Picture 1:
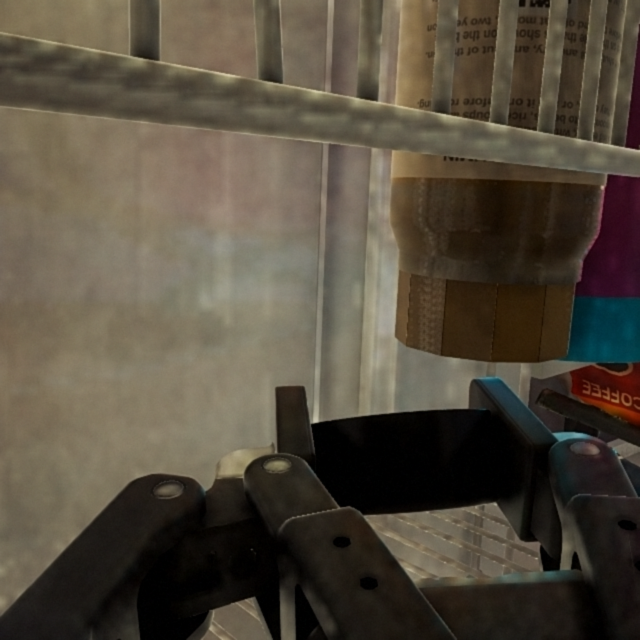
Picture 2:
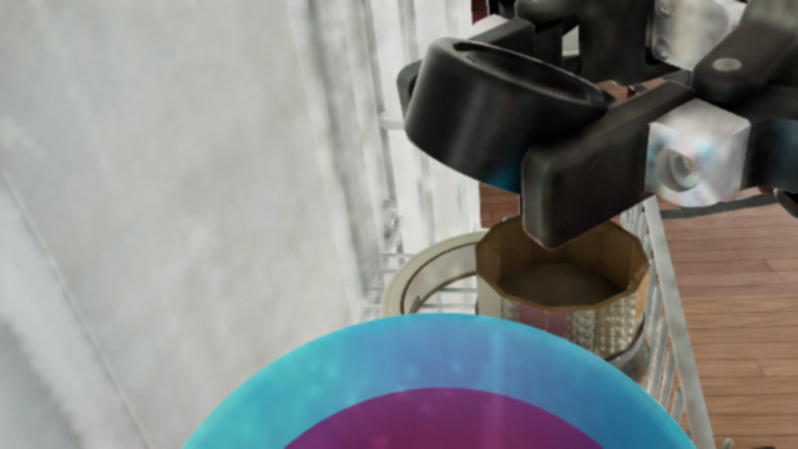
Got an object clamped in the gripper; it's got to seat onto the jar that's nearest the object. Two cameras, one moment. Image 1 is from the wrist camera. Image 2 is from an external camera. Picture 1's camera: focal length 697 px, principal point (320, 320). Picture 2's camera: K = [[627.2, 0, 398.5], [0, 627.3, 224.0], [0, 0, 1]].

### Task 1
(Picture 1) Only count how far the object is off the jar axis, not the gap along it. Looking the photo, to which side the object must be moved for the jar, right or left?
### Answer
Right

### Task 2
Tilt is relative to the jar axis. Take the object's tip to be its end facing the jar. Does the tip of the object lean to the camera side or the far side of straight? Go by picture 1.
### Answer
It leans to the far side, by 22°.

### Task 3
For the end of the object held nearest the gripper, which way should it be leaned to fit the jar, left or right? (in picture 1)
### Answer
left
